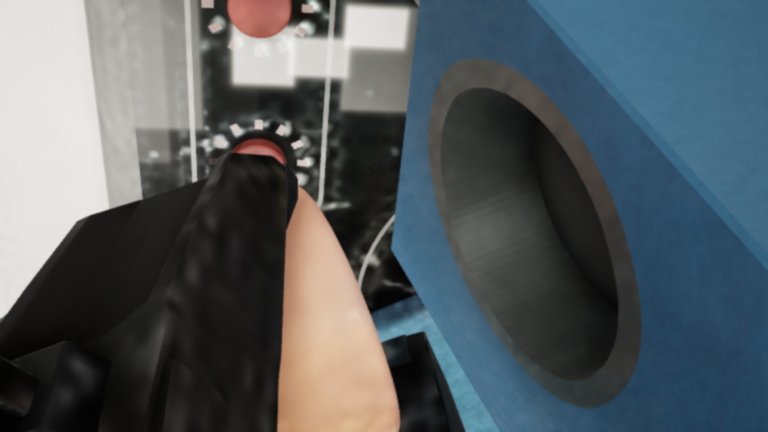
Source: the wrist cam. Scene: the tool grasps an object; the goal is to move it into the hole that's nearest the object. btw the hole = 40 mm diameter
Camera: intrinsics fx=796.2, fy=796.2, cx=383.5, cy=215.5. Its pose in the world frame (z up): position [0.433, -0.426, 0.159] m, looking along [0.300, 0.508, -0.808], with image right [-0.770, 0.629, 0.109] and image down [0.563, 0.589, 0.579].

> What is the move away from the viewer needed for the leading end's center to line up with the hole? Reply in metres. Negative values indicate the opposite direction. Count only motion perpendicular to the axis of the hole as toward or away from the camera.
-0.0134
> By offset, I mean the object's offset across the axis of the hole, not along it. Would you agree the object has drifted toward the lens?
No
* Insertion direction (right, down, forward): [0.89, -0.33, 0.30]
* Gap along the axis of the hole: 0.0212 m
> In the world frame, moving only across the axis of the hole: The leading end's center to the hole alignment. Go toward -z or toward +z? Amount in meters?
+z, 0.0089 m
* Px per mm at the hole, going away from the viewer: 3.4
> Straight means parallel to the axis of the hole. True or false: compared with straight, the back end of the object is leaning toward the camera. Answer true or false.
false
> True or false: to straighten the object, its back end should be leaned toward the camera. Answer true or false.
true
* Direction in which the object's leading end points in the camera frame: [0.90, -0.36, 0.23]
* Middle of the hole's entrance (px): (516, 236)
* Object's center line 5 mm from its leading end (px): (315, 321)
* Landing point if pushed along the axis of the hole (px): (480, 253)
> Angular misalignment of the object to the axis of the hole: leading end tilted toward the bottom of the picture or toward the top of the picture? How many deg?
Up, 1 deg
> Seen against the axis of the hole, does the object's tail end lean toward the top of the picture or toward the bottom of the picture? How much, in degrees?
Down, 1 deg
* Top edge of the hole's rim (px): (457, 95)
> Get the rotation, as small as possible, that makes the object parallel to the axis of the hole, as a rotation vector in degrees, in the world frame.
[-1, -3, -3]
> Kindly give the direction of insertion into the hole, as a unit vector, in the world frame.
[-0.78, 0.52, -0.34]
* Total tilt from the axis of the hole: 4 deg
